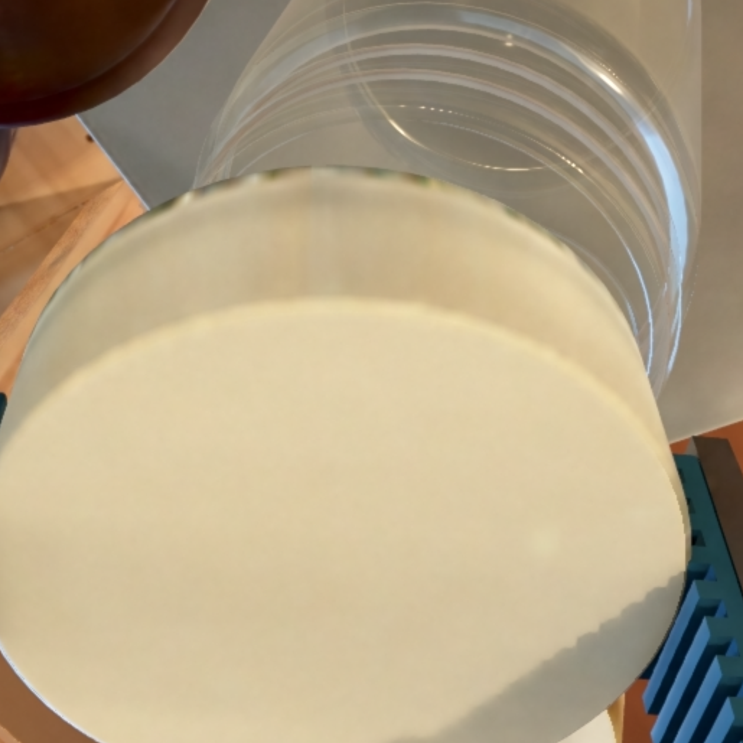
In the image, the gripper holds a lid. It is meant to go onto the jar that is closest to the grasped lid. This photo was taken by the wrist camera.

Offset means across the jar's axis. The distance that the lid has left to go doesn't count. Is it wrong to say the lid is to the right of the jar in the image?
Yes
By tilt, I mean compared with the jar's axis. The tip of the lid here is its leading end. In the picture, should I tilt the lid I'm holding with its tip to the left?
No
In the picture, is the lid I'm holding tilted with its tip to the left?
Yes
